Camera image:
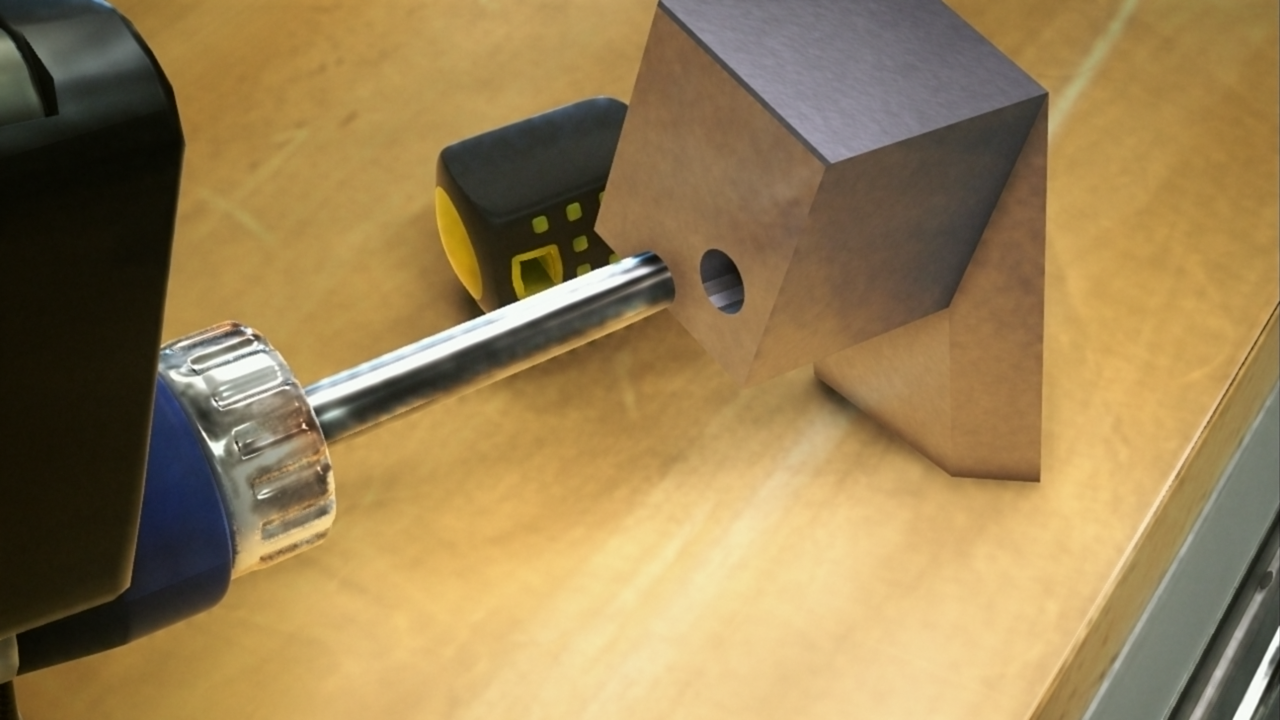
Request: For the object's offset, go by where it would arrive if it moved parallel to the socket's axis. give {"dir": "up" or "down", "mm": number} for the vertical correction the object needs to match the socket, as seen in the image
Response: {"dir": "down", "mm": 3.3}
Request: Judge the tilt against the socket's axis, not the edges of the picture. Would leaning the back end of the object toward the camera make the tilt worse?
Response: No
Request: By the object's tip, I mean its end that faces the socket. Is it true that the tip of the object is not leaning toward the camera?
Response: No
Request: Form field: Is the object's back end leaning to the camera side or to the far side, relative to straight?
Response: The back end leans 4° to the far side.
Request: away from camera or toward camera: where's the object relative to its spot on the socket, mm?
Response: away from camera, 1.8 mm
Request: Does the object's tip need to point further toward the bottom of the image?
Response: Yes
